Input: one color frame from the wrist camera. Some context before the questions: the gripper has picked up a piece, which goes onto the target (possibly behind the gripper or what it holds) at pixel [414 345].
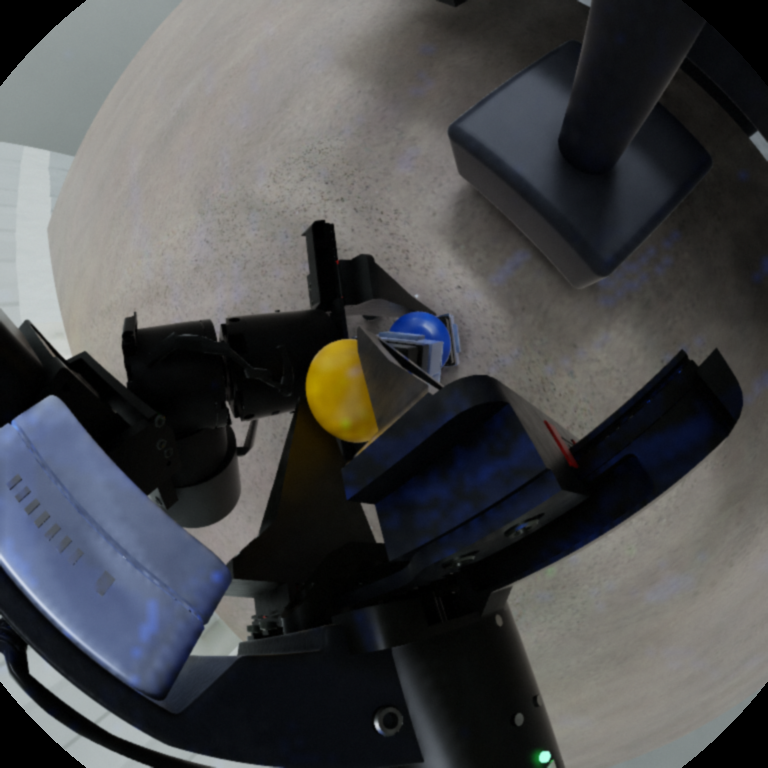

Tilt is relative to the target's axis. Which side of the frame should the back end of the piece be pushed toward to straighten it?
Right

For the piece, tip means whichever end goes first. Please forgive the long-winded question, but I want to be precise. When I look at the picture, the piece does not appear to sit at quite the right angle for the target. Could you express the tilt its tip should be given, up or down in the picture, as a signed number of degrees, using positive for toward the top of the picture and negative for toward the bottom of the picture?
-2°

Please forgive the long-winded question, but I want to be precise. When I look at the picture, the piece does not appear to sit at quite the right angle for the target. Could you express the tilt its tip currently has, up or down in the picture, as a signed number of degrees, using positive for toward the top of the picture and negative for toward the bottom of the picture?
+2°

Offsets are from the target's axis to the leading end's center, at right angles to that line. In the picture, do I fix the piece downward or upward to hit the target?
Fix it upward in the picture.

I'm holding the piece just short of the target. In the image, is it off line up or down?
down
